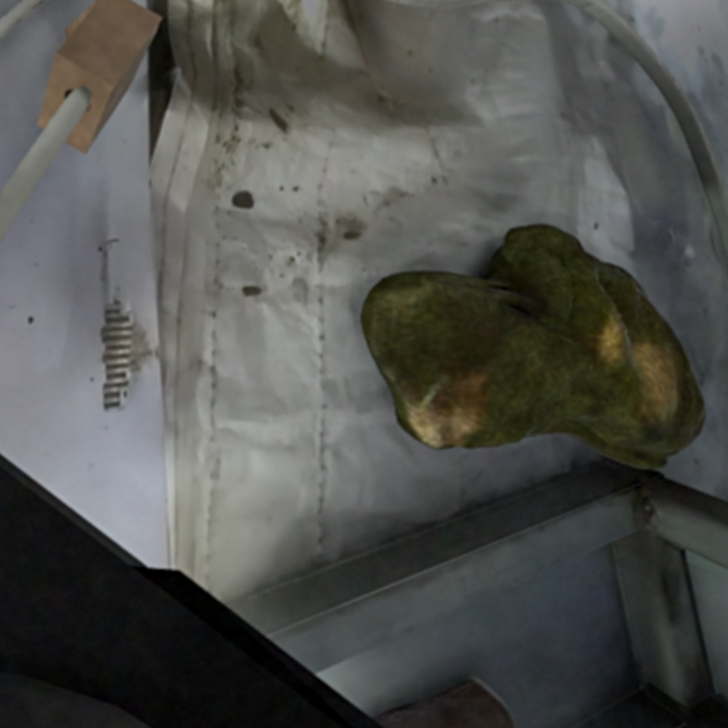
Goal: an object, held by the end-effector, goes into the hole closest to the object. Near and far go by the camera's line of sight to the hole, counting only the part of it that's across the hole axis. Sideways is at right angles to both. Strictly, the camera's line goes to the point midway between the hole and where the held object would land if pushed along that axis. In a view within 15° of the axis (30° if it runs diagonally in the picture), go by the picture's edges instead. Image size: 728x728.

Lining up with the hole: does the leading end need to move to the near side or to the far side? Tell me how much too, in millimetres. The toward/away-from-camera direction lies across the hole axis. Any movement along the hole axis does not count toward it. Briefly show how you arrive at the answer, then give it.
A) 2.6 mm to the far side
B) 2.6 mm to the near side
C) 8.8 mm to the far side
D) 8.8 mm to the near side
Leading end at (85, 90), hole at (77, 100)
Gap along the axis ≈ 0.7 mm
Pushed straight in, it lands at (86, 88)
Its miss has a component of 15.2 px to the near side
Scale that way ≈ 1.72 px/mm
Offset = 15.2 / 1.72 = 8.8 mm
Answer: C
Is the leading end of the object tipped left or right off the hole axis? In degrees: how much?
Left, 1°
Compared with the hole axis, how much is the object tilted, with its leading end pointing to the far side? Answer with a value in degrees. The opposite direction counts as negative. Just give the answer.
+10
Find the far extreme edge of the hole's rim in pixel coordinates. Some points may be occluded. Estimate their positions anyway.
(72, 107)
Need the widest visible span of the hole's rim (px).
31 px
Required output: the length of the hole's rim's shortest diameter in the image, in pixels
17 px
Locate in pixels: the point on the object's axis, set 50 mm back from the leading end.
(10, 201)
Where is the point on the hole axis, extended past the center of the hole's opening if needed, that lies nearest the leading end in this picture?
(76, 102)
